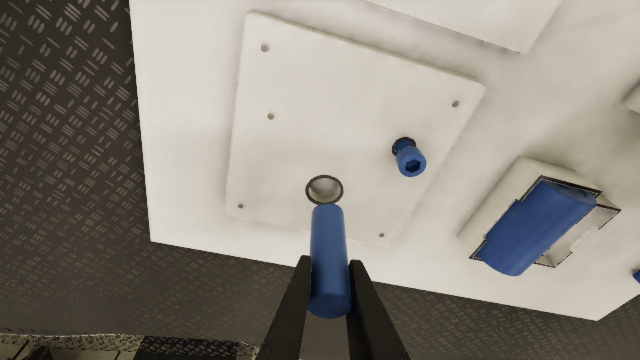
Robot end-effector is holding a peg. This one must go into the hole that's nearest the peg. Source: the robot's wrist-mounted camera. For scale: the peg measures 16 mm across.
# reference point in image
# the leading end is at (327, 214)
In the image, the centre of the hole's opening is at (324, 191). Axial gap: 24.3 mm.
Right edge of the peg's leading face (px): (343, 214)
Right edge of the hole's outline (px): (340, 190)
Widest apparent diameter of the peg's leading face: 32 px
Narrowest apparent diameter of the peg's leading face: 24 px
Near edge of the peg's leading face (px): (327, 202)
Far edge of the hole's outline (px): (324, 203)
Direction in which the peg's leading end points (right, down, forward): [0.01, -0.57, 0.82]
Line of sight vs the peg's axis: 41.9 deg
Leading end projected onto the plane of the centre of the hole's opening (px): (326, 185)
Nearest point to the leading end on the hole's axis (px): (325, 220)
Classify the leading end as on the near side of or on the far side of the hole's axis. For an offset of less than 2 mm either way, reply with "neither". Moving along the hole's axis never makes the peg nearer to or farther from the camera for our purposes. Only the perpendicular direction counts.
Near side
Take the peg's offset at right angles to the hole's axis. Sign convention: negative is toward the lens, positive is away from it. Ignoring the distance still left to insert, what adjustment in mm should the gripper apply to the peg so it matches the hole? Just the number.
4
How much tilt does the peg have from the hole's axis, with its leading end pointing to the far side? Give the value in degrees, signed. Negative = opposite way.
-0.2
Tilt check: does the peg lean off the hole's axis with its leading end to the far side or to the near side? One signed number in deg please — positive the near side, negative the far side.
0.2
